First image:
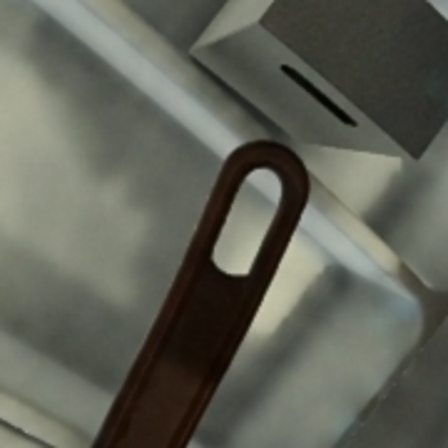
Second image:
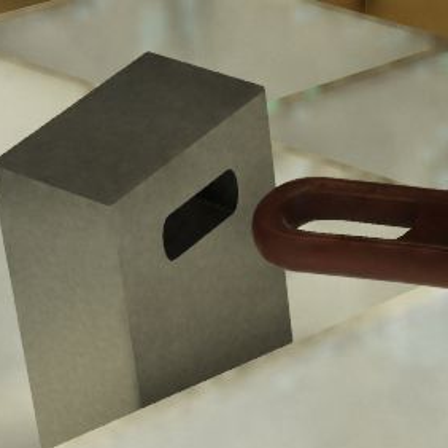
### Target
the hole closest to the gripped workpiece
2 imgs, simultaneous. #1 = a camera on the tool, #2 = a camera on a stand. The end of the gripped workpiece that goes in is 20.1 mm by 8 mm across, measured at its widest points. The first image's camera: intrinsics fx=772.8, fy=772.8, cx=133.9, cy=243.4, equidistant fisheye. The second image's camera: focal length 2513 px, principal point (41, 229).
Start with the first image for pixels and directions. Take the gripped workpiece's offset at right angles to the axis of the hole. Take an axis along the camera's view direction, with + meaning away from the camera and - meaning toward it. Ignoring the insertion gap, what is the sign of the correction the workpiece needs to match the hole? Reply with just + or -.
+

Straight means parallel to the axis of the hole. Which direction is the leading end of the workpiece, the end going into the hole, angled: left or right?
left
